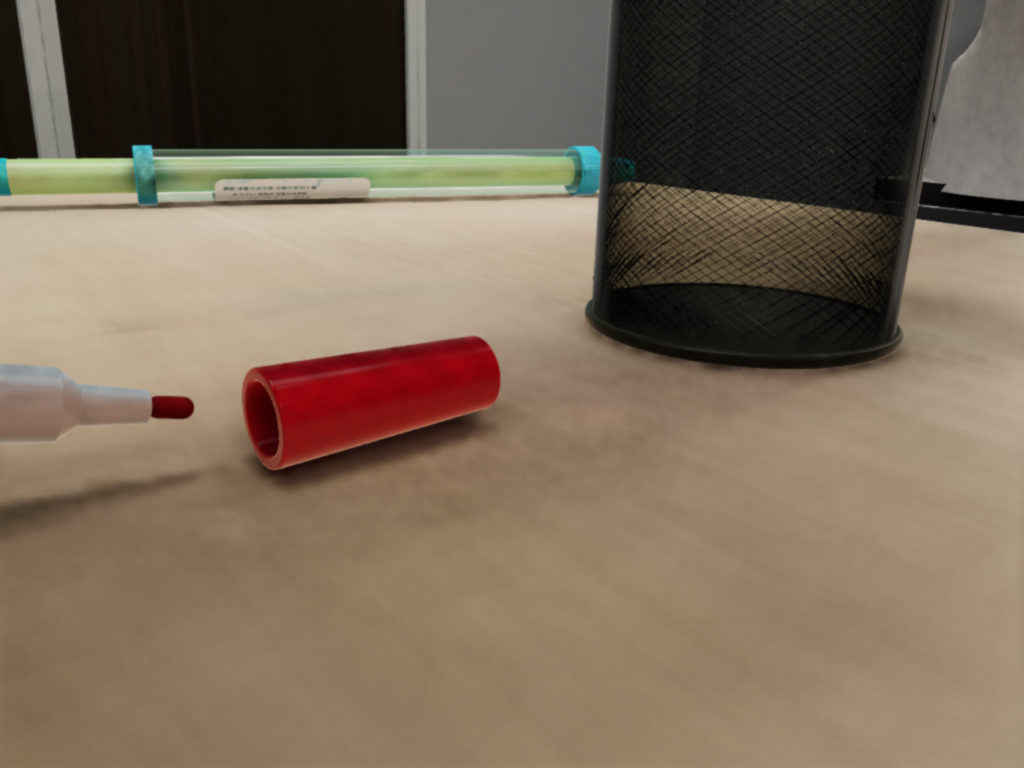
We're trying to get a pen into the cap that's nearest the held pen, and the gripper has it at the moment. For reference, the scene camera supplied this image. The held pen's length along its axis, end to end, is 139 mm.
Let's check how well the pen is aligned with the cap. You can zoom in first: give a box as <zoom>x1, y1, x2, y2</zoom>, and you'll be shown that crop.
<zoom>0, 190, 370, 560</zoom>
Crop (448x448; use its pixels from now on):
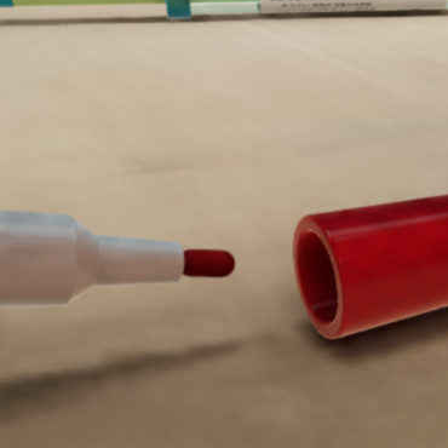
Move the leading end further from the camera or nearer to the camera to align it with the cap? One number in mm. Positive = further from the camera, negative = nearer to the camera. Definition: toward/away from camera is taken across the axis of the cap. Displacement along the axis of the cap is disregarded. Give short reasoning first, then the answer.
Leading end at (233, 263), cap at (316, 277)
Gap along the axis ≈ 8.3 mm
Pushed straight in, it lands at (295, 251)
Its miss has a component of 15.6 px further from the camera
Scale that way ≈ 2.63 px/mm
Offset = 15.6 / 2.63 = 5.9 mm
So: -5.9
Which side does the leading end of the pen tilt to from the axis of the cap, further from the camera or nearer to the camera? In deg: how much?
further, 4 deg
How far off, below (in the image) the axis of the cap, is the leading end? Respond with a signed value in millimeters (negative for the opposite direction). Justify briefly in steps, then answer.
Leading end at (233, 263), cap at (316, 277)
Gap along the axis ≈ 8.3 mm
Pushed straight in, it lands at (295, 251)
Its miss has a component of 30.3 px toward the top of the picture
Scale that way ≈ 7.46 px/mm
Offset = 30.3 / 7.46 = 4.1 mm
So: -4.1
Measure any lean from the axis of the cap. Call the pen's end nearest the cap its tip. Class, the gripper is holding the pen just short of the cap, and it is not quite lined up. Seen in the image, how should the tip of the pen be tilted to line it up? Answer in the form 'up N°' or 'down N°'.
up 13°
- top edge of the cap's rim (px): (306, 231)
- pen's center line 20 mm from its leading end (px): (65, 260)
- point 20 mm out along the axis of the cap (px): (158, 312)
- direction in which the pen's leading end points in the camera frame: [0.77, 0.04, 0.64]
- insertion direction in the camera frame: [0.78, -0.19, 0.59]
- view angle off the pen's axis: 70 deg
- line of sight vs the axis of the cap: 70 deg
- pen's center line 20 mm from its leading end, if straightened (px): (66, 297)
